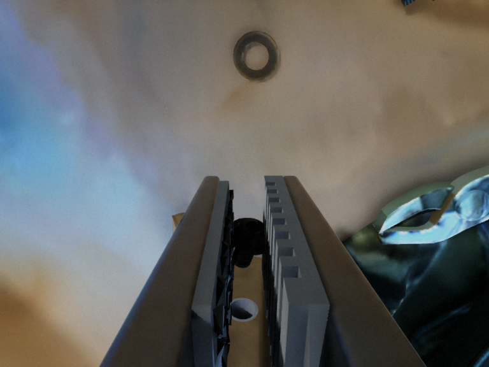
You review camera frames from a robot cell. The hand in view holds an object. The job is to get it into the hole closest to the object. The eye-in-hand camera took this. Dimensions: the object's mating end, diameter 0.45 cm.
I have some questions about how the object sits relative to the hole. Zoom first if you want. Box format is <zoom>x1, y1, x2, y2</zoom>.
<zoom>150, 207, 310, 367</zoom>
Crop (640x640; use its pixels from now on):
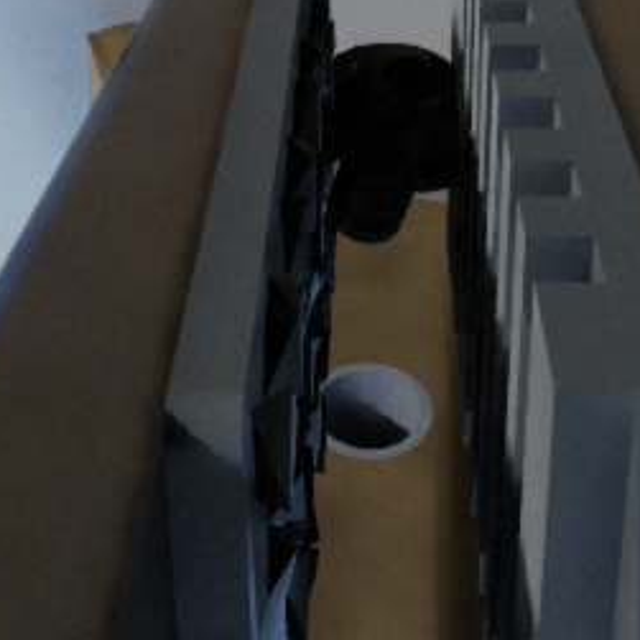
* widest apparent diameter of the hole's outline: 104 px
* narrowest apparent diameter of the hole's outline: 77 px
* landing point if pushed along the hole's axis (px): (351, 429)
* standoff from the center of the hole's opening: 16 mm
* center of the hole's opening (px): (368, 408)
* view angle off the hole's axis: 47 degrees
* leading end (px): (362, 215)
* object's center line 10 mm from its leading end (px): (407, 98)
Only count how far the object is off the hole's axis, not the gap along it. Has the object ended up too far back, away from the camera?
No
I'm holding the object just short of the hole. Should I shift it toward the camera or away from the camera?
I should shift it away from the camera.
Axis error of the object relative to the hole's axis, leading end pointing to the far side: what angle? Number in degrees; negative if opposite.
16
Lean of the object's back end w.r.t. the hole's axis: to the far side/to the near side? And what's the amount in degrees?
near side, 16 degrees
